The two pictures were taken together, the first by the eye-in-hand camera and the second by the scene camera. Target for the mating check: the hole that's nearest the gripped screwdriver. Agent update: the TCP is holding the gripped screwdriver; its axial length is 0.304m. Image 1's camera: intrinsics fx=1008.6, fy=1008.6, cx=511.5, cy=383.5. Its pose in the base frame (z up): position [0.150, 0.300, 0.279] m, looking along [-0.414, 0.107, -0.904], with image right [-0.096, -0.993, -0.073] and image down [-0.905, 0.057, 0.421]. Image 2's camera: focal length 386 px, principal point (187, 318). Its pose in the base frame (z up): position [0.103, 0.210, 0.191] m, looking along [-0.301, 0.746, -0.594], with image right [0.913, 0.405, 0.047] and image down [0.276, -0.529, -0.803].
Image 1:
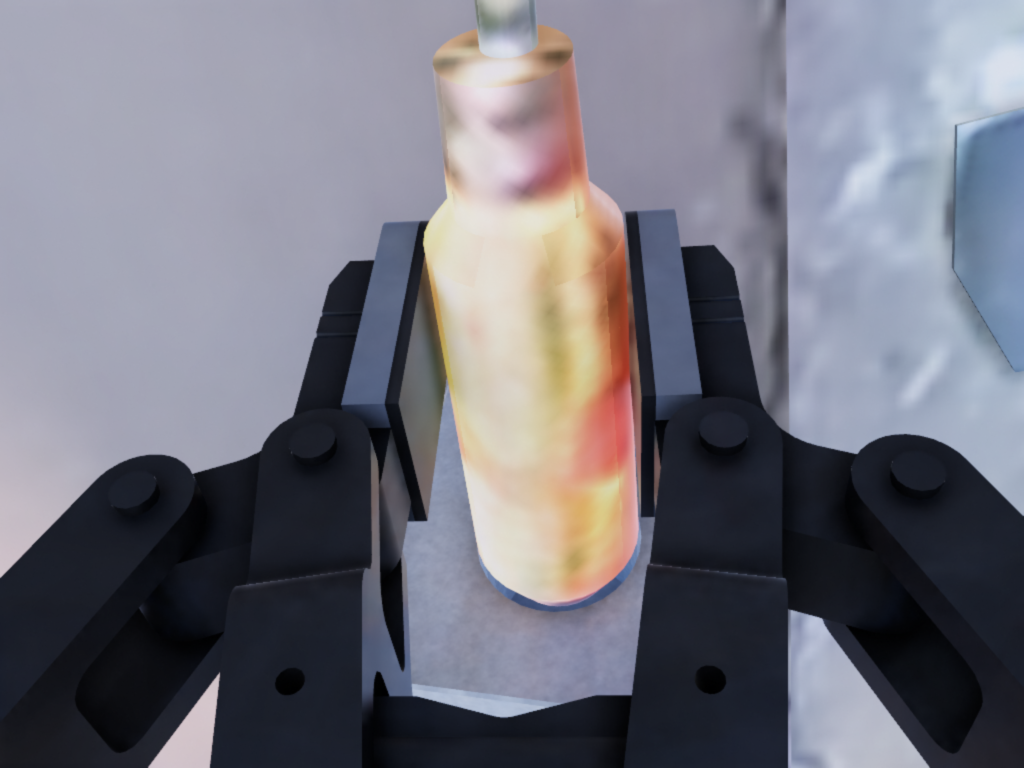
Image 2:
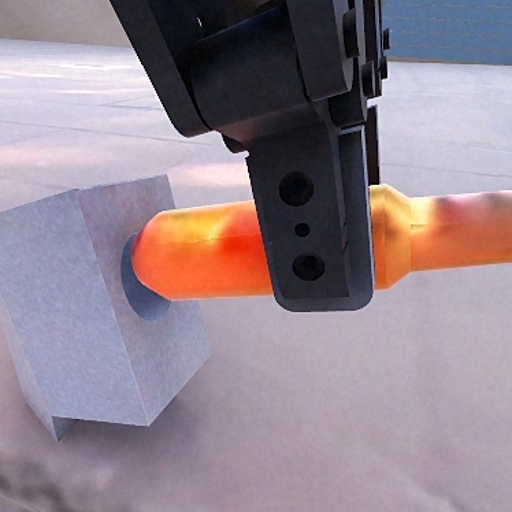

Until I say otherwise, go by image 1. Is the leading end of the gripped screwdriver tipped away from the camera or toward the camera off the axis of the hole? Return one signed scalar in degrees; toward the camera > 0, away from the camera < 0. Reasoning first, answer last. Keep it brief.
If it were straight, the gripped screwdriver would be seen about 33° from end-on
It's seen about 37° from end-on
Its tail end leans 37 - 33 = 4° away from the camera, so its leading end points toward the camera
Answer: +4
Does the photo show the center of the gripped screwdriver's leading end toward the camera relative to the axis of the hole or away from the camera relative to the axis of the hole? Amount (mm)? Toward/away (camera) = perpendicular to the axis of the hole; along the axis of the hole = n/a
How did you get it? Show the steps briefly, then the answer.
Image 1: leading end at (560, 562), hole at (558, 536)
Image 2: leading end at (146, 258), hole at (149, 277)
Let g be the gap along the axis, d the offset away from image 1's camera, and s the offset to the right in image 1
s ≈ -0.3 mm
In image 1 it looks -4.6 mm out along the axis: 0.56 g + 0.83 d = -4.6
In image 2 it looks -0.1 mm out along the axis: 0.82 g + 0.28 d - 0.51 s = -0.1
Solving: g = 2.1 mm, d = -6.9 mm
Answer: toward, 6.9 mm
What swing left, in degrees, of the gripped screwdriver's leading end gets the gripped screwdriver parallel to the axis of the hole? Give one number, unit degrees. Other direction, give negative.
-2
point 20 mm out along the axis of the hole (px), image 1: (548, 470)
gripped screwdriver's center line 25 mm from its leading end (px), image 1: (550, 469)
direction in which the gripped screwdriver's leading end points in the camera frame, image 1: [0.10, 0.73, 0.68]
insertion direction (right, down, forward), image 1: [0.12, 0.67, 0.73]
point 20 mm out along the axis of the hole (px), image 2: (199, 270)
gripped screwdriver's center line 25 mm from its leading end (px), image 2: (213, 253)
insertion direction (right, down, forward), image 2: [-0.86, 0.05, 0.51]
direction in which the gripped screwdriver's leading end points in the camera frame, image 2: [-0.87, -0.02, 0.49]
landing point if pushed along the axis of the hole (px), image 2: (141, 259)
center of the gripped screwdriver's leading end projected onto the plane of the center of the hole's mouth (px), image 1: (561, 569)
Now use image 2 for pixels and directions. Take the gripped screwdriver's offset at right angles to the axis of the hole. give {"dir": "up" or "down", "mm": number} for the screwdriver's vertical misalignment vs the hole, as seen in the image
{"dir": "up", "mm": 6.4}
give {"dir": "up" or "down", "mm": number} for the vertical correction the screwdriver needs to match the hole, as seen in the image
{"dir": "down", "mm": 6.4}
